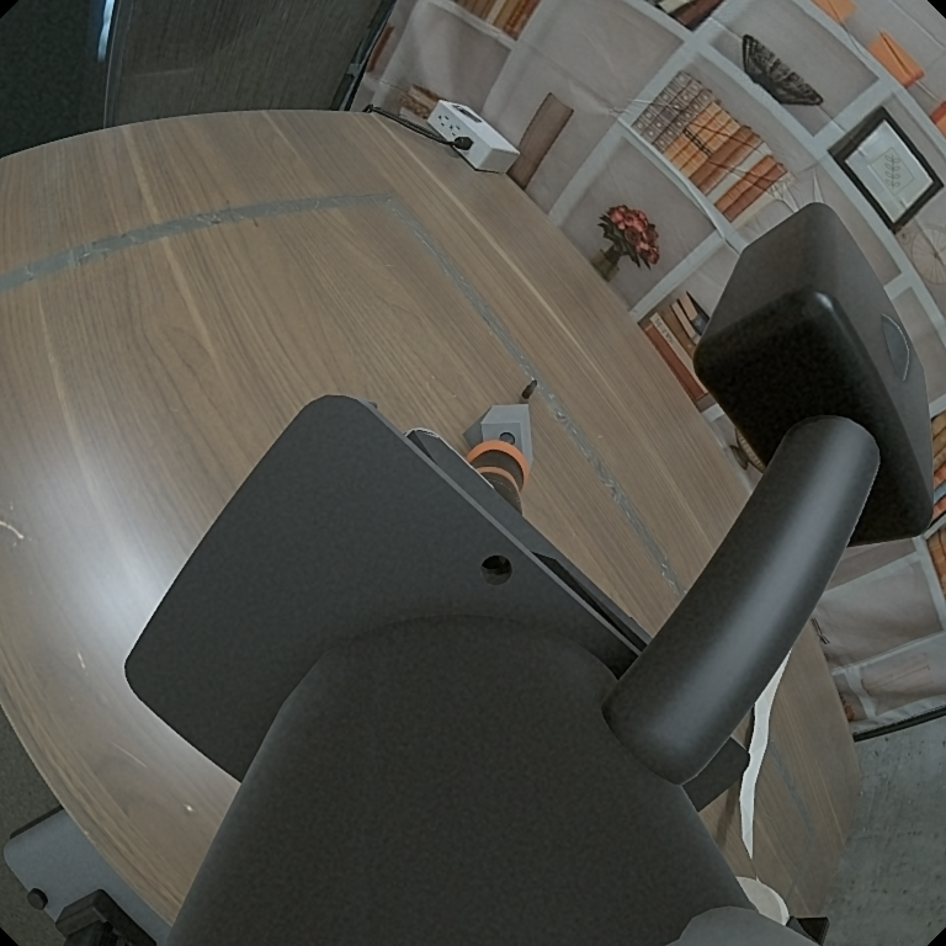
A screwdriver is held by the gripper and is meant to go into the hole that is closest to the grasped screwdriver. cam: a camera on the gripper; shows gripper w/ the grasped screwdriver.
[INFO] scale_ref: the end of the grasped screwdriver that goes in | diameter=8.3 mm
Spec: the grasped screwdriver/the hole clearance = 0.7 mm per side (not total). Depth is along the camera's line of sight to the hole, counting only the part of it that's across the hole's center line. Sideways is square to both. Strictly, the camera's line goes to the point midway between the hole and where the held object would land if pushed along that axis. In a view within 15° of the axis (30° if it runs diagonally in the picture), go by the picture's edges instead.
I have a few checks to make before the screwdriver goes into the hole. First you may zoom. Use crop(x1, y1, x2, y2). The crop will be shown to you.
crop(460, 380, 590, 510)
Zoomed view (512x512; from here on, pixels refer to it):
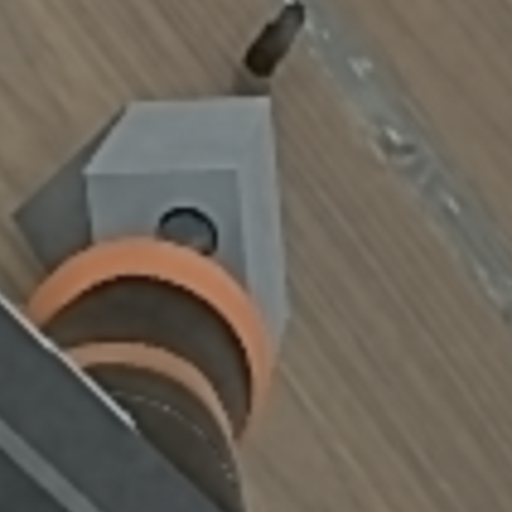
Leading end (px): [186, 239]
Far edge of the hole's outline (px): [174, 262]
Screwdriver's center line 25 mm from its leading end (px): [167, 293]
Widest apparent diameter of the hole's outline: 63 px
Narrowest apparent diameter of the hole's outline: 57 px
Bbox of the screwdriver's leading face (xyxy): [159, 213, 213, 264]
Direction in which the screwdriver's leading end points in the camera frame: [0.18, -0.37, 0.91]
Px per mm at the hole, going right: 6.5
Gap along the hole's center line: 1.1 mm
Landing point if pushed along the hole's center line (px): [188, 236]
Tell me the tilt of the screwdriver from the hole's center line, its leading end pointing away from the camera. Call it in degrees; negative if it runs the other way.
5
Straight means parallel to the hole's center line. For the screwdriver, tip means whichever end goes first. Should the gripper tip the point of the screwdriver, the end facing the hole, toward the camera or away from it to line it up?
Toward the camera
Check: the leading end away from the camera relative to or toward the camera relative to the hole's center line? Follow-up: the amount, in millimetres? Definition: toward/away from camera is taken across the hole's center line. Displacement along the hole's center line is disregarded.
Toward, 0.1 mm
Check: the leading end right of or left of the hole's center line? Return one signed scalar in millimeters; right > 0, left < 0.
0.2
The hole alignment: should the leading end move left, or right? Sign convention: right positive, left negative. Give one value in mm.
-0.2
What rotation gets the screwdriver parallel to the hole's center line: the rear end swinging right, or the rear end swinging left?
Left
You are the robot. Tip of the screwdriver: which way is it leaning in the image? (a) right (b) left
b
